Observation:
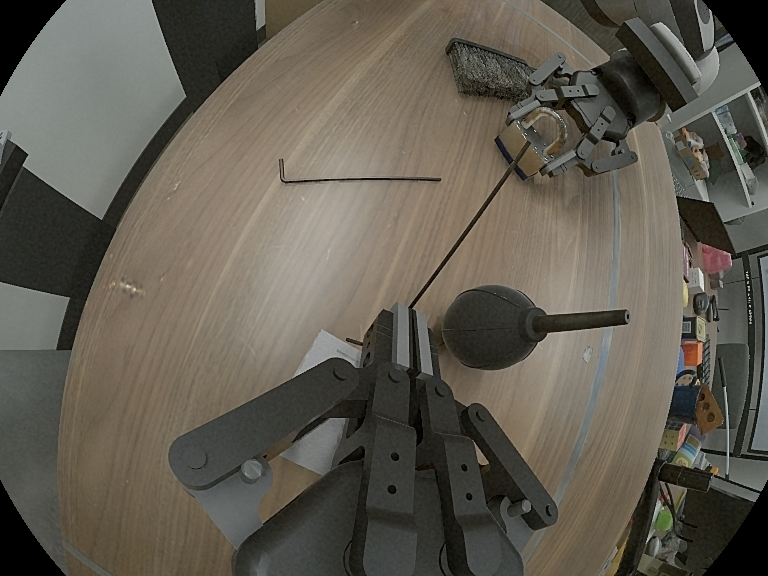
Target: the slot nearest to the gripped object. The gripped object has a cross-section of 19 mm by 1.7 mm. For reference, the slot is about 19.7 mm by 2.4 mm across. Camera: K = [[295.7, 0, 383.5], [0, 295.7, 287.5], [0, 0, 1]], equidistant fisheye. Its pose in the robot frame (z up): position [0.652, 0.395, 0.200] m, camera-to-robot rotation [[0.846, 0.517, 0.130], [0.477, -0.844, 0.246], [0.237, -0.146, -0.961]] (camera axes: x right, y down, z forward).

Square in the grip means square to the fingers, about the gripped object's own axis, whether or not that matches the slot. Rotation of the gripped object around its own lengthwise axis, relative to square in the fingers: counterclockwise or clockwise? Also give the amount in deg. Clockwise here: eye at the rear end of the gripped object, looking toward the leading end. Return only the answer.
8° counterclockwise
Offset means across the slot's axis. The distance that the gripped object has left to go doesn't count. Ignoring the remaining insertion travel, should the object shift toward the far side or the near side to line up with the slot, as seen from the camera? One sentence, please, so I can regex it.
It should shift toward the near side.
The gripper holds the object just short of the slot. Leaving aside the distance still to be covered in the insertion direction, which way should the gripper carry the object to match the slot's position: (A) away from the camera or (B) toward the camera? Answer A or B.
B
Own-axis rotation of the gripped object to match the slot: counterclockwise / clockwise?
clockwise
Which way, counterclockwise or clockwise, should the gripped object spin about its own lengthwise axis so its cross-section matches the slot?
clockwise
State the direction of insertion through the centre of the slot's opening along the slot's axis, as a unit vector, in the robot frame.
[0.00, -0.84, -0.54]
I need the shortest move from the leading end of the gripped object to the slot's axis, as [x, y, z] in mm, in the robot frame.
[-0.1, -1.3, 2.0]
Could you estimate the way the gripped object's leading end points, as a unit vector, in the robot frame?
[0.04, -0.70, -0.72]
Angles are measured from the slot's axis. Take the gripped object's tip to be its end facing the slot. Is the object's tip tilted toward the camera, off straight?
No.
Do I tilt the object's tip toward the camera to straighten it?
Yes.
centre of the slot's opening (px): (353, 359)
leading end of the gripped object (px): (362, 346)
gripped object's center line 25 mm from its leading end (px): (385, 313)
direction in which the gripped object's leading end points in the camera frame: [-0.47, 0.71, 0.52]
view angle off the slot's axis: 57°
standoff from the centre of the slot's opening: 8.0 mm
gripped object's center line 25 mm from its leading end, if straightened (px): (388, 307)
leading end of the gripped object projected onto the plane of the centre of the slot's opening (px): (354, 357)
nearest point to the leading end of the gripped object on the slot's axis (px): (361, 348)
